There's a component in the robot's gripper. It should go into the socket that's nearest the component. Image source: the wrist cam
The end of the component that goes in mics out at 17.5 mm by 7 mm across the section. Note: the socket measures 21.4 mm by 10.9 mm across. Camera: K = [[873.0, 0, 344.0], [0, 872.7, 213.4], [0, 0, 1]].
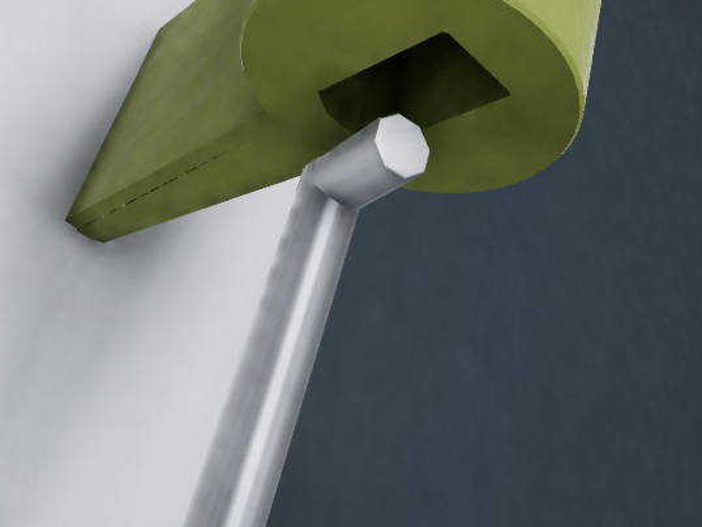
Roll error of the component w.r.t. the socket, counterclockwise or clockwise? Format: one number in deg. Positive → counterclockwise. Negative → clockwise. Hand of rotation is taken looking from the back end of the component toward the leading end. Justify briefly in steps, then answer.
Across its leading end, its midline runs from (341, 133) to (387, 162)
Matched to the socket, that would run from (344, 131) to (384, 163)
So it's rolled about 10° counterclockwise
So: 10
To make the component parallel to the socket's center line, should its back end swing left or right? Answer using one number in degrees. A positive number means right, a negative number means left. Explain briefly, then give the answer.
Leading end at (364, 147)
30 mm back along its center line: (289, 395)
If it were straight, that would be at (288, 395)
The difference has a component of 0.4 px right
At about 10.33 px/mm, that's 0.4 / 10.33 = 0.0 mm
Its back end leans asin(0.0 / 30) = 0° that way
So: 0
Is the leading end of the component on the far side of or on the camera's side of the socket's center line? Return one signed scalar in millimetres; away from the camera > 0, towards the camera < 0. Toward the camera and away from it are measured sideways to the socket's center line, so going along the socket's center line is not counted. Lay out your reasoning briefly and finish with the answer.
Leading end at (364, 147), socket at (404, 96)
Gap along the axis ≈ 4.3 mm
Pushed straight in, it lands at (374, 118)
Its miss has a component of 29.9 px away from the camera
Scale that way ≈ 5.33 px/mm
Offset = 29.9 / 5.33 = 5.6 mm
So: 5.6
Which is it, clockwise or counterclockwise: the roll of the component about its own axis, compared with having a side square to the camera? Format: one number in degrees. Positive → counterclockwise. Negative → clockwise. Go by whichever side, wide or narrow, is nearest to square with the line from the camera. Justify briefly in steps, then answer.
Across its leading end, its midline runs from (341, 133) to (387, 162)
Square to the camera, that would run from (337, 139) to (392, 156)
So it's rolled about 25° clockwise
So: -25
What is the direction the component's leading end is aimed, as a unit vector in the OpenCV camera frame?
[0.26, -0.83, 0.49]
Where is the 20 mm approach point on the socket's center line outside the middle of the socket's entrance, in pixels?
(359, 251)
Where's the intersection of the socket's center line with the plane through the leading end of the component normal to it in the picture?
(395, 126)
